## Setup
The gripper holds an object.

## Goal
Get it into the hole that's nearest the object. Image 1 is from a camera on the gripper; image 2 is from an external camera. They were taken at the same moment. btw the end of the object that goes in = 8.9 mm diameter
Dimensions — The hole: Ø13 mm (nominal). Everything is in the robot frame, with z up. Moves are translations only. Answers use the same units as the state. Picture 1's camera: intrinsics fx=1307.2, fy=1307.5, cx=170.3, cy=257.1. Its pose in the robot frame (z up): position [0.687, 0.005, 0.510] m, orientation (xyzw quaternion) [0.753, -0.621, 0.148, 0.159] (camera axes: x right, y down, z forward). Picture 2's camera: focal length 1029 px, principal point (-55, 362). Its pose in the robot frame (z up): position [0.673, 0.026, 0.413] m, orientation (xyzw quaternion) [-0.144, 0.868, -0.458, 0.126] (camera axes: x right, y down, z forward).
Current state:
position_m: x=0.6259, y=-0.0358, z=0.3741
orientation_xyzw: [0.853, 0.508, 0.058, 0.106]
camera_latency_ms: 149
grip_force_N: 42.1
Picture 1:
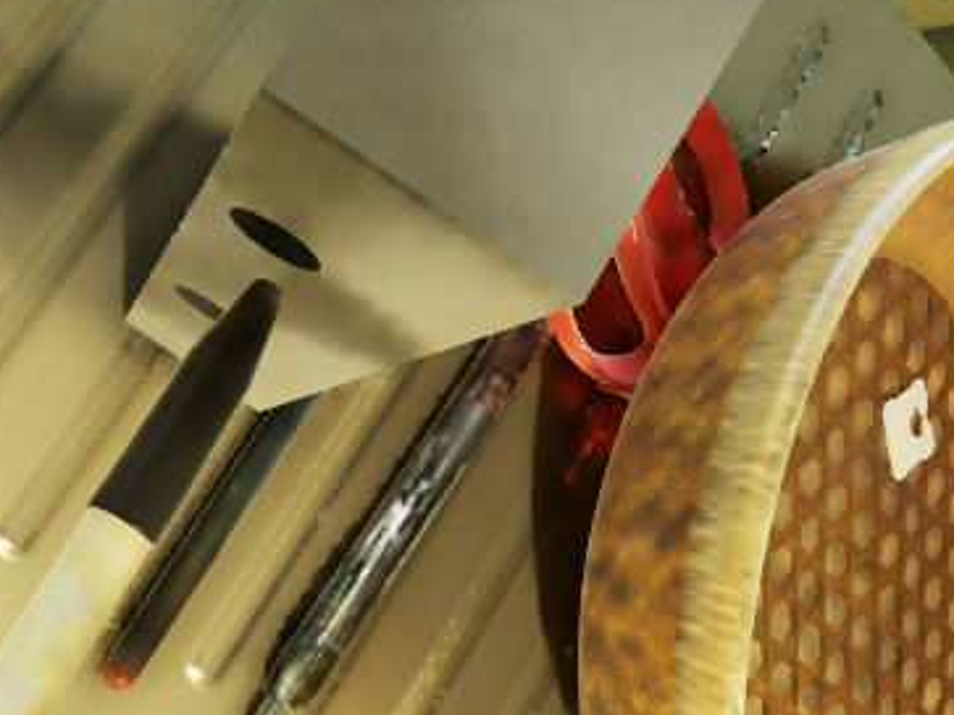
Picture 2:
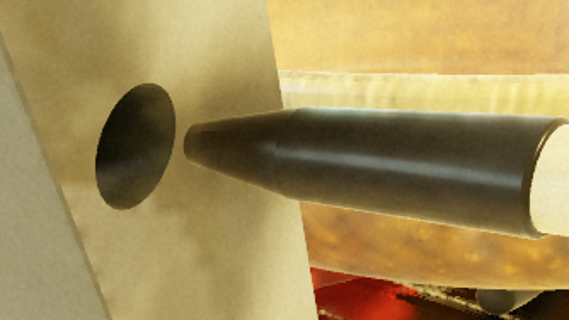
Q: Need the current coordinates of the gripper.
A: x=0.6259, y=-0.0358, z=0.3741

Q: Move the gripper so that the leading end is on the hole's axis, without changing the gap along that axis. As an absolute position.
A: x=0.6270, y=-0.0334, z=0.3733
